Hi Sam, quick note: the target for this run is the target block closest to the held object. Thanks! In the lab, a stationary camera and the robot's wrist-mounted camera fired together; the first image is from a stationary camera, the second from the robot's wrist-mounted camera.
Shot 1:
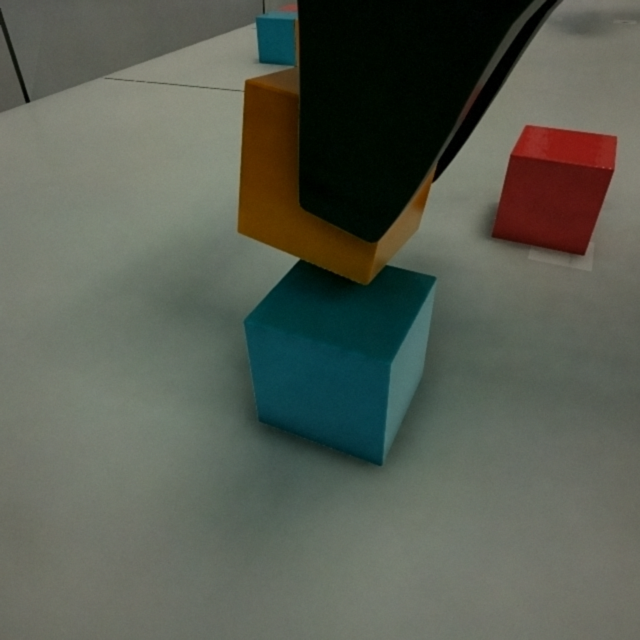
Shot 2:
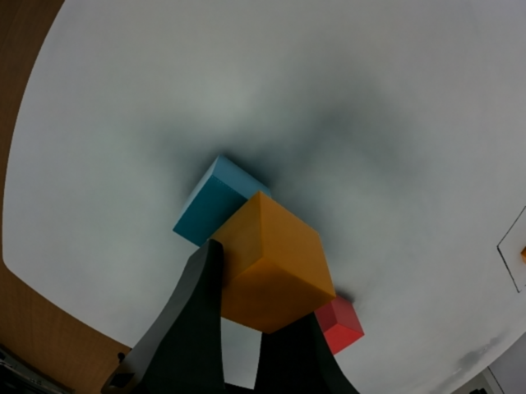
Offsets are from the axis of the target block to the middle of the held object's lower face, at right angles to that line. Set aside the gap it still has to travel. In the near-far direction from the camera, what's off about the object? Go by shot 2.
It's too far from the camera.

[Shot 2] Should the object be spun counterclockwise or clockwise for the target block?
Counterclockwise

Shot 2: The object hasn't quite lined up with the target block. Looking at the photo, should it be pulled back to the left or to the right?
It should be pulled back to the left.

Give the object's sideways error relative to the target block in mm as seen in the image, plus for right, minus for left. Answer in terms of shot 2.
+20.7 mm

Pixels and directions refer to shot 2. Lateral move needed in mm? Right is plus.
-20.7 mm

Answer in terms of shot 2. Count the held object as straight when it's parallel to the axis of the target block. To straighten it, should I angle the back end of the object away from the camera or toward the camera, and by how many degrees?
Toward the camera, 9 degrees
